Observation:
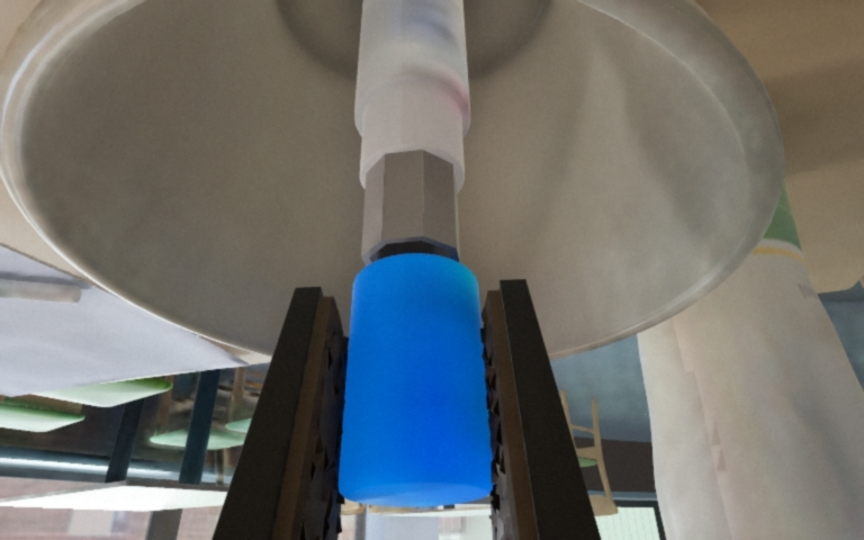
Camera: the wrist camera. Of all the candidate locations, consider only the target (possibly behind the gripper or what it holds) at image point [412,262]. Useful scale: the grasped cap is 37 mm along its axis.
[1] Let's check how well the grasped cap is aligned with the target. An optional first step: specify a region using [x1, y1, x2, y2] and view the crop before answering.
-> [270, 120, 630, 480]
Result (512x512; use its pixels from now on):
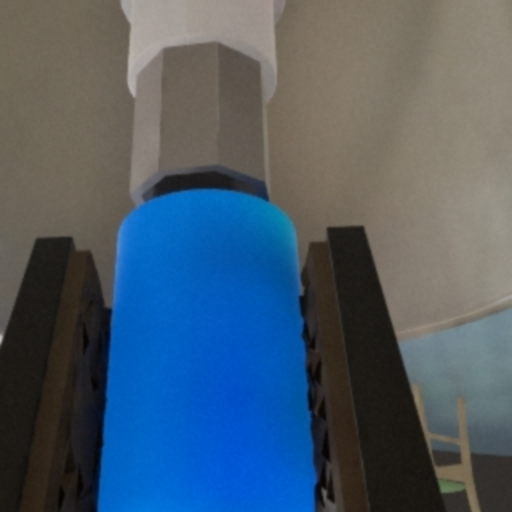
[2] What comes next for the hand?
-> Swing the grasped cap's tail end 5 degrees to the far side, pivoting on its leading end. Move the grasped cap 5 mm to the near side. Then push it straight on.
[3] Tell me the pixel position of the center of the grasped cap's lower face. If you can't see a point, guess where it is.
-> (207, 238)
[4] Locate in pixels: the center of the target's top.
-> (202, 202)
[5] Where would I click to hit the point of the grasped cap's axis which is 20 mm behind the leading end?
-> (208, 380)
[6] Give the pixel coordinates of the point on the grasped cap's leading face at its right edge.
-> (295, 238)
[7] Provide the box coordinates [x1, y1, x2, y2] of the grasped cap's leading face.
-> [118, 188, 295, 280]
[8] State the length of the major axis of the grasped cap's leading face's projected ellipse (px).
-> 177
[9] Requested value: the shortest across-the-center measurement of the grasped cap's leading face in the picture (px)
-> 92
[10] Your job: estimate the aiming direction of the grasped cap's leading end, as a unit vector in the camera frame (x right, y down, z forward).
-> [-0.02, -0.84, 0.55]
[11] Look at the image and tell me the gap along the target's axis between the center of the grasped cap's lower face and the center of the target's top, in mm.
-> 3
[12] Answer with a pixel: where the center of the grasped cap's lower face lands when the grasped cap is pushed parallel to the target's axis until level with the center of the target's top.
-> (207, 219)
